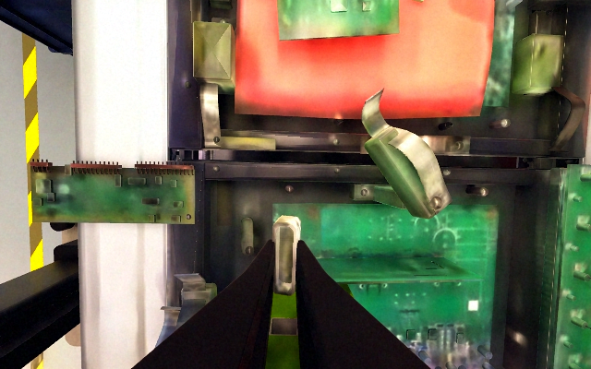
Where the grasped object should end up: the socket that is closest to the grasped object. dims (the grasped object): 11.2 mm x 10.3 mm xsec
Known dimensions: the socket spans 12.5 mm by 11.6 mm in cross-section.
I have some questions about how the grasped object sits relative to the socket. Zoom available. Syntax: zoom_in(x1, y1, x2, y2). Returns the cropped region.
zoom_in(170, 179, 360, 369)
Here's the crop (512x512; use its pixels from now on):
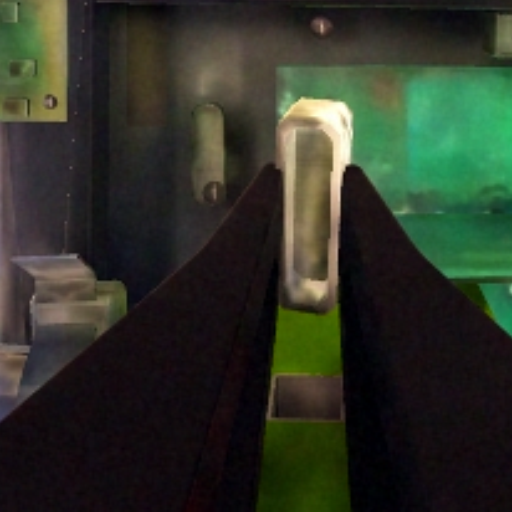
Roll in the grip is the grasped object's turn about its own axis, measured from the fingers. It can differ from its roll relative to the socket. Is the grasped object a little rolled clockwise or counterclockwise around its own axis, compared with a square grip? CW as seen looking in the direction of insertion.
Clockwise
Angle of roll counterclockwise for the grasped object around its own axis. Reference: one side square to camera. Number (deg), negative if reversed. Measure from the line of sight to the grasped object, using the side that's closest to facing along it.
-12
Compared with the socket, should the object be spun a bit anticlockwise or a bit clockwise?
anticlockwise
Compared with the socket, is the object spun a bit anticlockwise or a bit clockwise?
clockwise
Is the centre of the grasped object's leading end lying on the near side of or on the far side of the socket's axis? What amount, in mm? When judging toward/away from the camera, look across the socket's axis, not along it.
4.2 mm to the far side
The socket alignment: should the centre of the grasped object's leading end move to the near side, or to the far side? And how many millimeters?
4.2 mm to the near side
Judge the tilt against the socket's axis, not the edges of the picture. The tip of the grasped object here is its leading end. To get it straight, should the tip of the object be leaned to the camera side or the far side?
Lean it 9° to the camera side.
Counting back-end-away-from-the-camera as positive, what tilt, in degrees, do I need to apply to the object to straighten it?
9 degrees
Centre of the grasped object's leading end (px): (310, 294)
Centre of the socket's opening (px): (308, 396)
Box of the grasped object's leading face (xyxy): [274, 273, 343, 317]
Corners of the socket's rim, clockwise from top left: (276, 375), (343, 376), (345, 419), (270, 418)
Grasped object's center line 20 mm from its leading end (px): (313, 192)
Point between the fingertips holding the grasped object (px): (311, 190)
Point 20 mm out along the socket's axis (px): (311, 285)
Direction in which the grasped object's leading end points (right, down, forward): [-0.04, 0.98, 0.20]
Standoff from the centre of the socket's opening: 16.3 mm
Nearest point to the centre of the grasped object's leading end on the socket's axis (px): (310, 306)
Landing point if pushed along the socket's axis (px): (308, 381)
